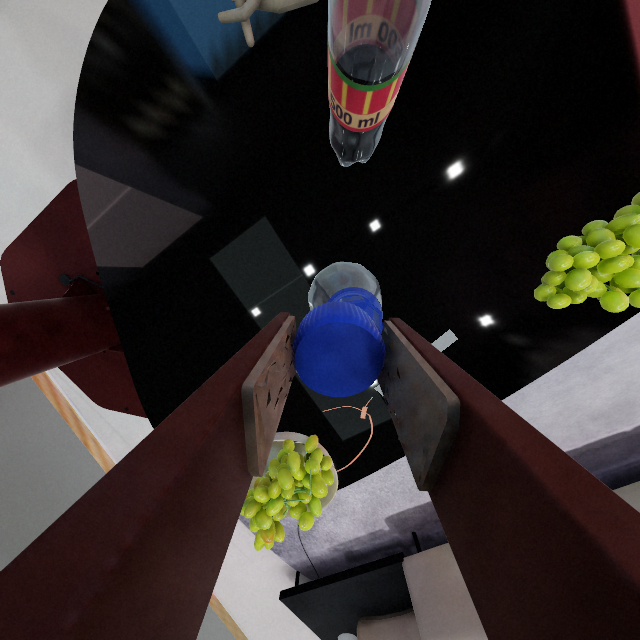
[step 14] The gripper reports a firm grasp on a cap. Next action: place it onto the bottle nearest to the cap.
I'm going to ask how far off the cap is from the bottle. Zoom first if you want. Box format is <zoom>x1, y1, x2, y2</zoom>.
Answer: <zoom>260, 230, 440, 410</zoom>
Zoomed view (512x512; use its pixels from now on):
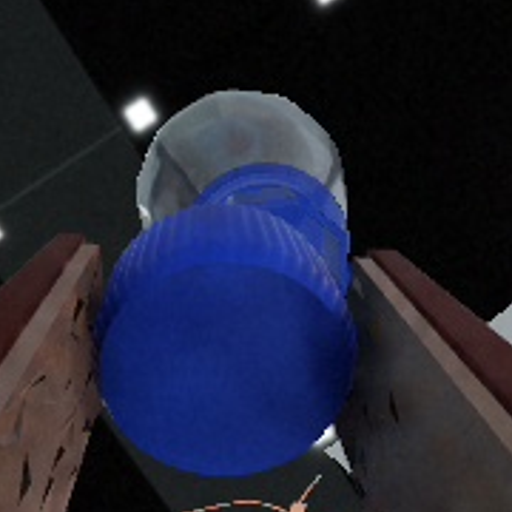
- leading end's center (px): (218, 310)
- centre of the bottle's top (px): (274, 271)
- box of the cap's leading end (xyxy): [106, 202, 331, 402]
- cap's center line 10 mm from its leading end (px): (220, 348)
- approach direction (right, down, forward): [0.05, -0.25, 0.97]
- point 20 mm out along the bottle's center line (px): (295, 315)
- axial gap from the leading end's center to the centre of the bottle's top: 15.5 mm
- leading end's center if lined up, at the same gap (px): (290, 303)
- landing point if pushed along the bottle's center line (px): (214, 277)
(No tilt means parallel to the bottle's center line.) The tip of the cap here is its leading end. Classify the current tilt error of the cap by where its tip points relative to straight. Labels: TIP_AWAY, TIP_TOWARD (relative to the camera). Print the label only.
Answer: TIP_TOWARD
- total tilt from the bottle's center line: 6.7°
